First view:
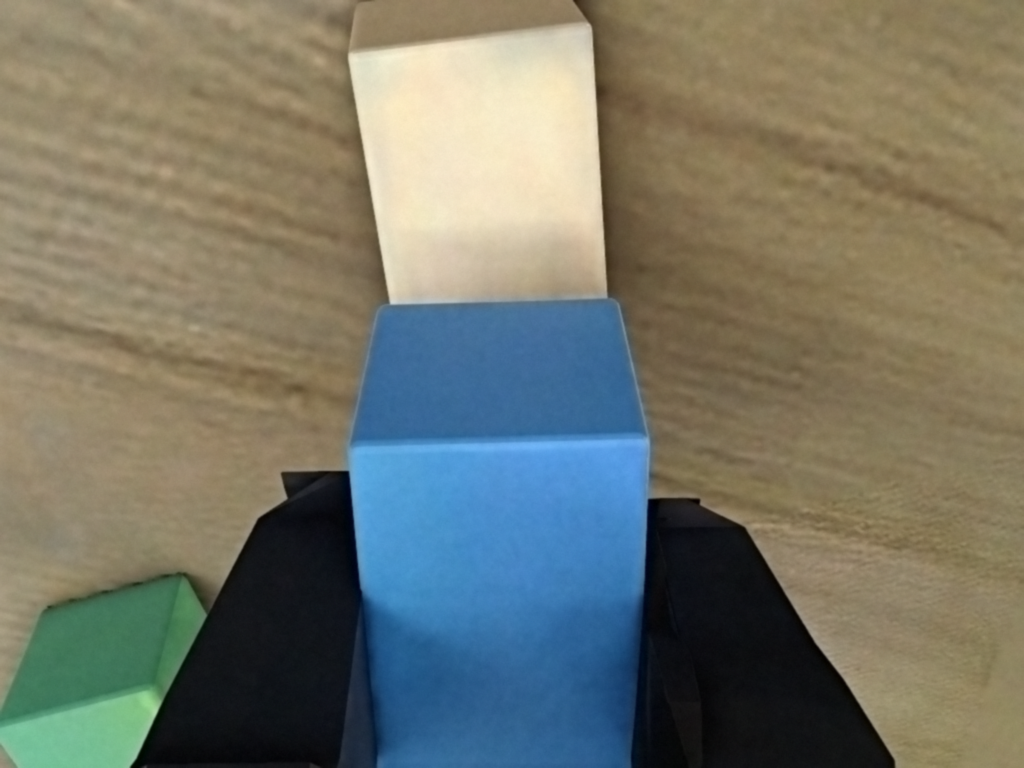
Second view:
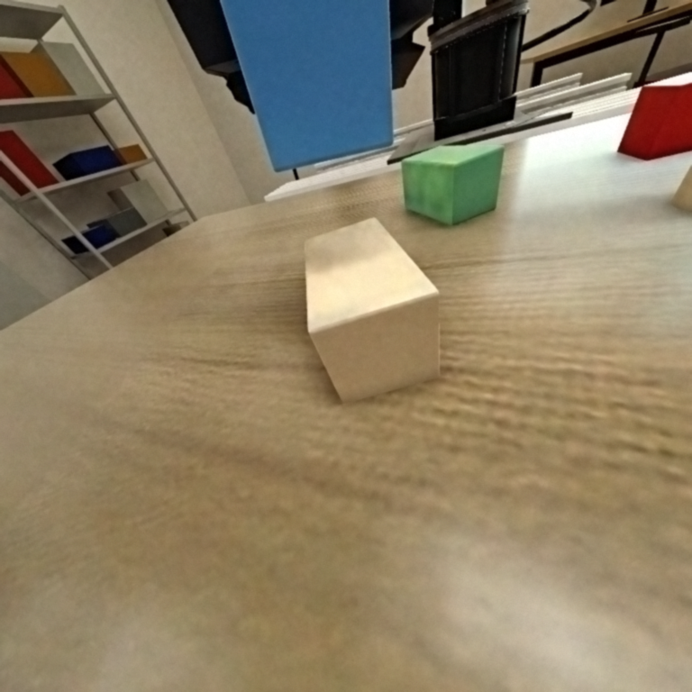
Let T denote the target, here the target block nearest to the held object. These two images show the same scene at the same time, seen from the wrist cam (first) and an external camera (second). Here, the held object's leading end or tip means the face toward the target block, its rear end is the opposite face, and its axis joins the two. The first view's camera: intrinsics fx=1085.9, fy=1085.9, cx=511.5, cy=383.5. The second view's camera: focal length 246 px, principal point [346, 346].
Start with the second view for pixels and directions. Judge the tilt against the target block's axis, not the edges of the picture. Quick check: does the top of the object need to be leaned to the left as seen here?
Yes.

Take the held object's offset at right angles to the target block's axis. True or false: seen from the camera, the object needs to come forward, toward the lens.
True

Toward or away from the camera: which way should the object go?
Toward the camera
